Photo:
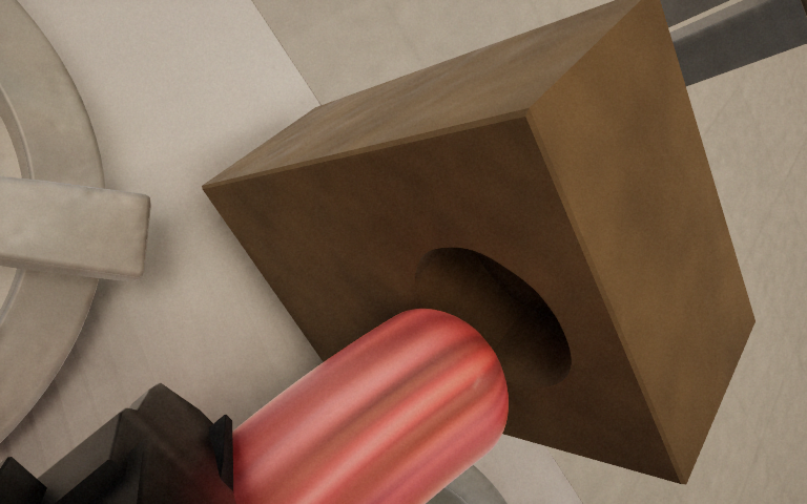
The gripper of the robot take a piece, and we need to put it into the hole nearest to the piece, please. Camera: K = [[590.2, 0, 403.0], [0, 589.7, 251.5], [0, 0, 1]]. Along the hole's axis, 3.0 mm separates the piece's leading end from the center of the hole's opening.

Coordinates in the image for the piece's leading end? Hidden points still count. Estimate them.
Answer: (474, 335)
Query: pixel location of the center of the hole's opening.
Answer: (488, 320)
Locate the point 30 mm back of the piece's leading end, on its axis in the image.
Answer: (346, 472)
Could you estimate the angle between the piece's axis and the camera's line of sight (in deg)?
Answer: 71 degrees
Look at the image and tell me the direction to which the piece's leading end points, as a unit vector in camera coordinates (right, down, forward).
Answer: [0.69, -0.65, 0.33]
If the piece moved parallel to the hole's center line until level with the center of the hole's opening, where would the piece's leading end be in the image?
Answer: (484, 323)
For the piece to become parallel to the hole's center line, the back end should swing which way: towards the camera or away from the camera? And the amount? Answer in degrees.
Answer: towards, 12 degrees
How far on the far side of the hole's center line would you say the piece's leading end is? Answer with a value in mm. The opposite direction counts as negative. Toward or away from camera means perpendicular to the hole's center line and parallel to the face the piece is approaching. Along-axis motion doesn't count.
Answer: 1.6
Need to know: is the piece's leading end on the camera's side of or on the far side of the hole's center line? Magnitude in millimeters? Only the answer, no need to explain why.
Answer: far side, 1.6 mm
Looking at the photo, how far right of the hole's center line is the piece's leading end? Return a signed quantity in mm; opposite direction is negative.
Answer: -0.2
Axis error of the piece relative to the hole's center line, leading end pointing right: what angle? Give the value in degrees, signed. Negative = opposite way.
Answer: 4
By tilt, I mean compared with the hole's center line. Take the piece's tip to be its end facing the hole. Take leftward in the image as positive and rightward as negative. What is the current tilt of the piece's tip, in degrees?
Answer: -4°
